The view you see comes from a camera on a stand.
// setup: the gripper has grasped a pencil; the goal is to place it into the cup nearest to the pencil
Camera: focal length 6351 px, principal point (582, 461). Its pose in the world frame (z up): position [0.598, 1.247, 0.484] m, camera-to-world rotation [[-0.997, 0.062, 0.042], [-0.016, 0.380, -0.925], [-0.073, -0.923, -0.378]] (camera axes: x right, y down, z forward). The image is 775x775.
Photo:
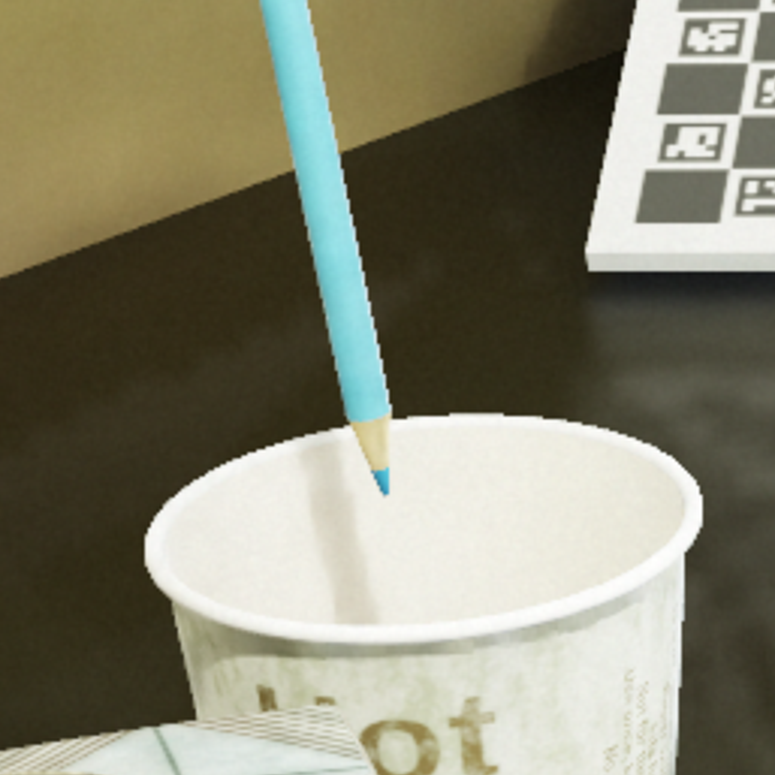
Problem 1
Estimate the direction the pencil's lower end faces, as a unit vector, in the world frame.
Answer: [-0.10, 0.00, -0.99]
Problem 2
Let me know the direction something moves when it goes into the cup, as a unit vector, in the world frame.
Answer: [0.00, 0.00, -1.00]
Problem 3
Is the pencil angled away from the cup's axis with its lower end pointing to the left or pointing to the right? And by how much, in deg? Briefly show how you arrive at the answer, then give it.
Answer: Lower end at (386, 496)
50 mm back along its center line: (325, 205)
If it were straight, that would be at (358, 201)
The difference has a component of 33.5 px to the left
At about 6.4 px/mm, that's 33.5 / 6.4 = 5.2 mm
Its tail end leans asin(5.2 / 50) = 6° that way, so its lower end points to the right
=> 6 deg right
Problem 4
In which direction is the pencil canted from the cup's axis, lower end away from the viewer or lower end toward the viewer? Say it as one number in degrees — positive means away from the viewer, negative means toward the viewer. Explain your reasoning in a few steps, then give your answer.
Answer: If it were straight, the pencil would be seen about 68° from end-on
It's seen about 68° from end-on
Its tail end leans 68 - 68 = 0°
=> 0
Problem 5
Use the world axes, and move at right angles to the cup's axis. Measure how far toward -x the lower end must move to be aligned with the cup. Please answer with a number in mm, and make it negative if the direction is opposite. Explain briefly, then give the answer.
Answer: Move to the right ≈ 5.6 mm, along [-1.00, -0.08, 0.00]
Move away from the viewer ≈ 1.0 mm, along [0.08, -1.00, 0.00]
x: 5.6 × -1.0 + 1.0 × 0.08 = -5.5 mm
=> 5.5
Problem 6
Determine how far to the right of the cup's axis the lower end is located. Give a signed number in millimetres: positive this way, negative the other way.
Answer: -5.6
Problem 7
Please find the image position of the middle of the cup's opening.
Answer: (423, 518)
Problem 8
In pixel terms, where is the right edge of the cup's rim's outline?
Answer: (685, 494)
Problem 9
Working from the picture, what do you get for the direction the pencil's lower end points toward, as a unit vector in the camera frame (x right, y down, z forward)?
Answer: [0.18, 0.91, 0.37]
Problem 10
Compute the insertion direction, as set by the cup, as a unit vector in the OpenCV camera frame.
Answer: [0.07, 0.92, 0.38]
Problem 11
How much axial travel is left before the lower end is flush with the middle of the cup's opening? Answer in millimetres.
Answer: 4.7 mm
